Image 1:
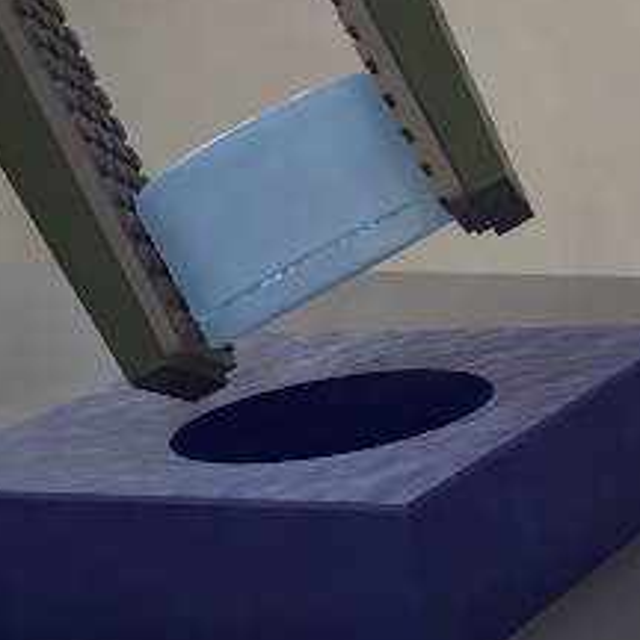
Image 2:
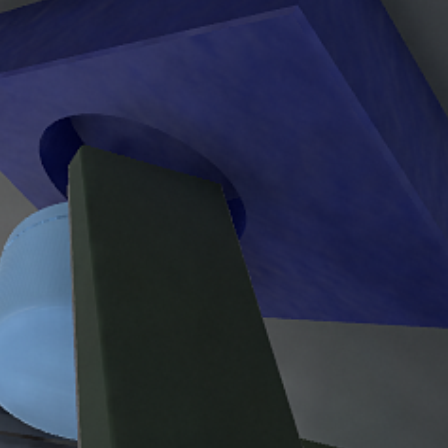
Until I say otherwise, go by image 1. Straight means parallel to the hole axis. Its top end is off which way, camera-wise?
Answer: Away from the camera.
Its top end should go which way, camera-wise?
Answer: Toward the camera.
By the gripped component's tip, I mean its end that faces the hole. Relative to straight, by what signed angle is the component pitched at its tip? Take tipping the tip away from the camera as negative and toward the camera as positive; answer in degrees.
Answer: +11.3°
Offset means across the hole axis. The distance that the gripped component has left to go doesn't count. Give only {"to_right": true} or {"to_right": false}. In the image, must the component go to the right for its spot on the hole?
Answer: {"to_right": false}
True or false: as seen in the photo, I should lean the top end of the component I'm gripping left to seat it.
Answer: False
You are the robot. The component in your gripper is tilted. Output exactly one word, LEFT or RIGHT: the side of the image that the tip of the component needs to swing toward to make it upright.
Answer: LEFT
